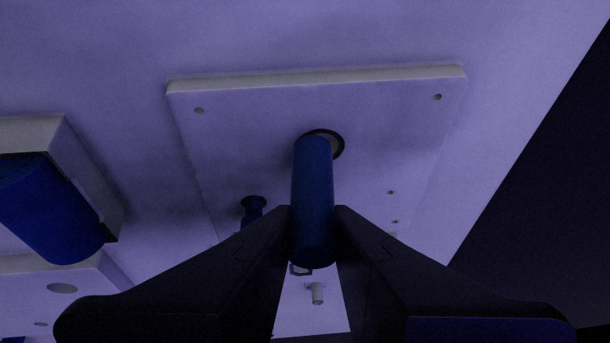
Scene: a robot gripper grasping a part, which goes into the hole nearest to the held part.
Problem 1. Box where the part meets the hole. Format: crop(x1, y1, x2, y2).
crop(210, 80, 440, 310)
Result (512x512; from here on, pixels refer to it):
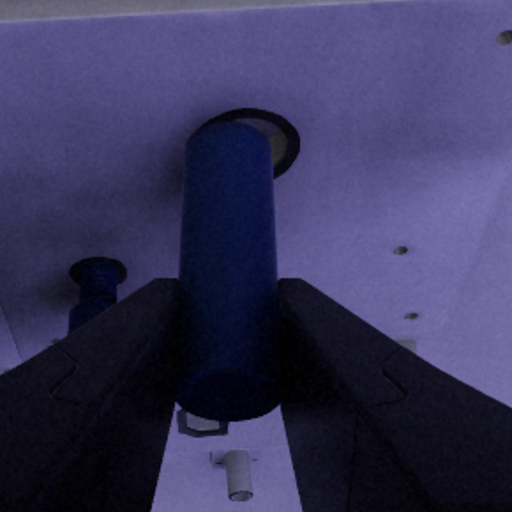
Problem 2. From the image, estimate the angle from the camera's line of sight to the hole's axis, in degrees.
47°
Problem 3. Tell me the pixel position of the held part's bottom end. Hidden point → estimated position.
[228, 151]
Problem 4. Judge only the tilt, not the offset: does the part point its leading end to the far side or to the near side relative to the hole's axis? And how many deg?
far side, 1°
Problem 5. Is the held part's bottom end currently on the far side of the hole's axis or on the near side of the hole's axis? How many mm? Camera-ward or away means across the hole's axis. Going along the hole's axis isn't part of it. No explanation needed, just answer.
near side, 5.4 mm
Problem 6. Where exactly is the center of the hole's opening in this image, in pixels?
[243, 150]
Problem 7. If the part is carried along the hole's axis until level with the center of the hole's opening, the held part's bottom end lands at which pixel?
[225, 132]
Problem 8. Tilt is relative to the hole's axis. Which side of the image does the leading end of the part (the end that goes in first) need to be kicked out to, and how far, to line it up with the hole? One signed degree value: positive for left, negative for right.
5°
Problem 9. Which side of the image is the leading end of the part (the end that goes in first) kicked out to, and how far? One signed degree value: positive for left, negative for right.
-5°
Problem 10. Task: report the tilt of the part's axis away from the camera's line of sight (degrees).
46°
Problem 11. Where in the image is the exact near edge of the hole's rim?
[239, 118]
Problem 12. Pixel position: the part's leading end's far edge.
[232, 180]
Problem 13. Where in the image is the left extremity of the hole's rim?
[198, 156]
